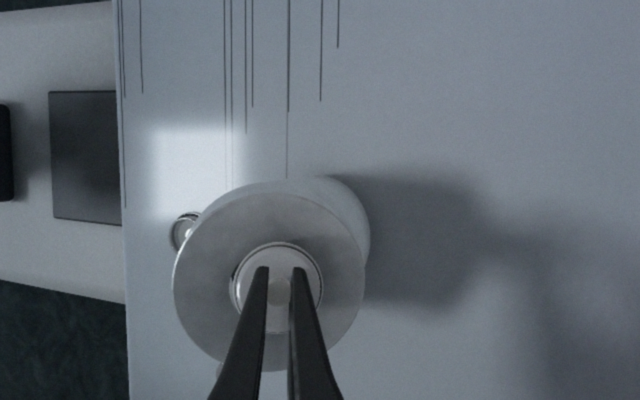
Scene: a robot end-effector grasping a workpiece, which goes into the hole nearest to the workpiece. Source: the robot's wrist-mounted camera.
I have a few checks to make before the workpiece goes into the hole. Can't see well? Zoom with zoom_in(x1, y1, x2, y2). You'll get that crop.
zoom_in(190, 170, 360, 340)
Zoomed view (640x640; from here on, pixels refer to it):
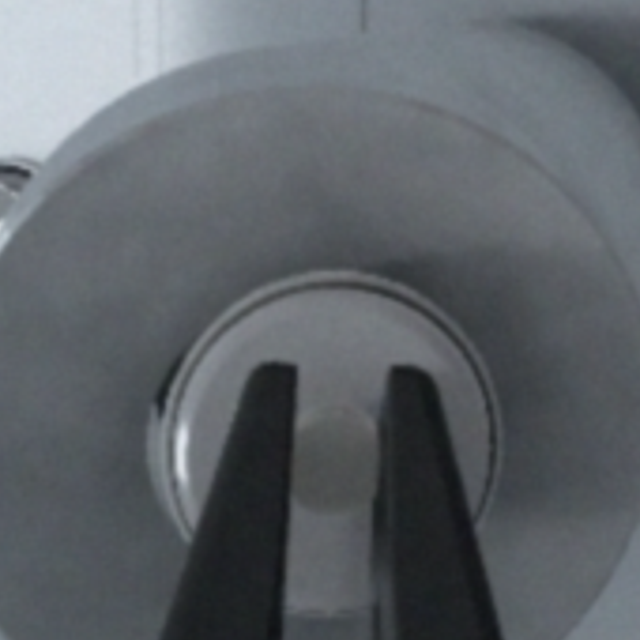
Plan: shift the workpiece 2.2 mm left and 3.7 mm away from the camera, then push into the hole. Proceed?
Not yet. Tilt the workpiece's back end 16 degrees away from the camera, pivoting on its leading end. Then make that move, and slide it straight in.
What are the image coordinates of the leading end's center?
[332, 436]
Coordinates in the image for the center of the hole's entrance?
[309, 442]
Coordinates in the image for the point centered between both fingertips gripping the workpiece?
[339, 390]
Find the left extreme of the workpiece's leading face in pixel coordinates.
[166, 461]
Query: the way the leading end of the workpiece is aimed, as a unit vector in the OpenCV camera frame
[-0.11, 0.07, 0.99]
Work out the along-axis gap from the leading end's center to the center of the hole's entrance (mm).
7.7 mm
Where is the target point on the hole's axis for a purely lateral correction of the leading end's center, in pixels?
[313, 477]
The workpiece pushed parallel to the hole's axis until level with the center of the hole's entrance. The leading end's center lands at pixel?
[327, 402]
